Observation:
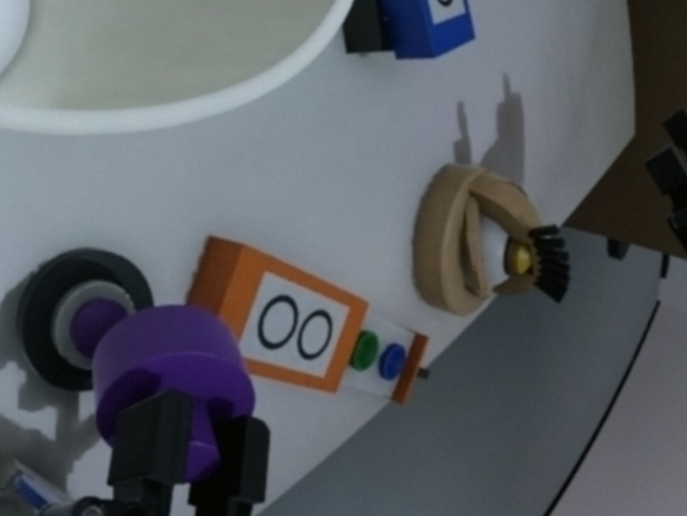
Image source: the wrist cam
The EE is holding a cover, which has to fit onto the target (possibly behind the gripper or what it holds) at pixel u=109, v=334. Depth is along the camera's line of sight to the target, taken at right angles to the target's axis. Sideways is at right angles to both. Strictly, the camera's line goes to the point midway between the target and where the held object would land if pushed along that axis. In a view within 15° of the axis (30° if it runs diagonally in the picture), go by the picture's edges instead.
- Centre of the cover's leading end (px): (166, 364)
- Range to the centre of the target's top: 17.2 cm
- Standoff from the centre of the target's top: 33.3 mm
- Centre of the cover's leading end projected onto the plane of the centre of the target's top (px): (106, 328)
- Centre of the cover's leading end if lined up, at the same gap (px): (169, 371)
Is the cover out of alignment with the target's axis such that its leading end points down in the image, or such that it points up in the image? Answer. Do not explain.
Up
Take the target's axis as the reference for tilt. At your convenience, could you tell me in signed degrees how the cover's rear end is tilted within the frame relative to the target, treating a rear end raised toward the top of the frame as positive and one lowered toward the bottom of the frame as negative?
-29.5°
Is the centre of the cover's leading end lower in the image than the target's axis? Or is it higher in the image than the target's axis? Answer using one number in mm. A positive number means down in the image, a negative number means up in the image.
-1.2
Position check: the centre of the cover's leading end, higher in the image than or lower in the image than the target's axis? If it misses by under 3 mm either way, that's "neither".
neither
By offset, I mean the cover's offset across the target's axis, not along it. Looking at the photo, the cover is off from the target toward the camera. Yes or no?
Yes
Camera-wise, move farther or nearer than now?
Farther
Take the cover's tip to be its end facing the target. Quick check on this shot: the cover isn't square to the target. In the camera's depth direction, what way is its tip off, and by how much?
Away from the camera, 7.3°
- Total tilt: 30.3 deg
